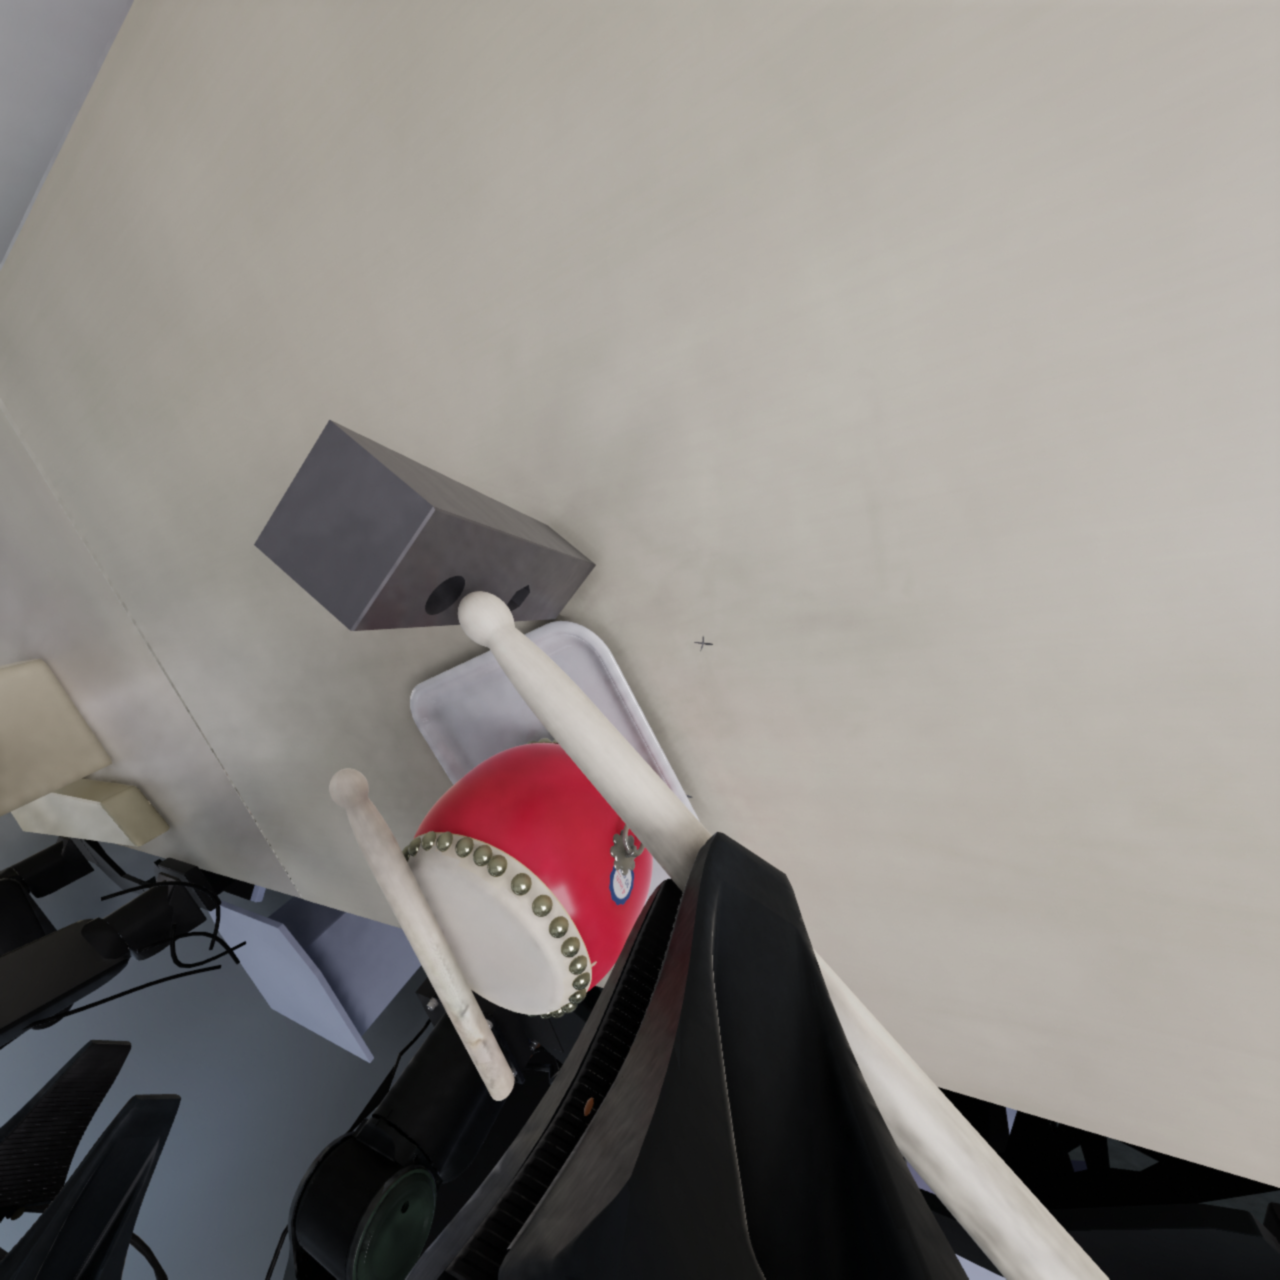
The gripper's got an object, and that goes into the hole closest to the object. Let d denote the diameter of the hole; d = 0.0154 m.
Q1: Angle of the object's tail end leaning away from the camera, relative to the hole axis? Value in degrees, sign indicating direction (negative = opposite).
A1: -11

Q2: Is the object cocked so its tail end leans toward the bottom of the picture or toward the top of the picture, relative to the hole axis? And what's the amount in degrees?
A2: 7 degrees down

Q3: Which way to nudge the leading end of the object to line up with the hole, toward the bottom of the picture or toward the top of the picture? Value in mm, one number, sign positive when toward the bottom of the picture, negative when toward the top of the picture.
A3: 3.8
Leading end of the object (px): (468, 598)
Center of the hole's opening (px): (445, 595)
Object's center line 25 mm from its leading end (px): (516, 653)
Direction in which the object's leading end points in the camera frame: [-0.67, -0.68, 0.29]
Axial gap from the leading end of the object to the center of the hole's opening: 5.8 mm
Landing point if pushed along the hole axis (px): (454, 586)
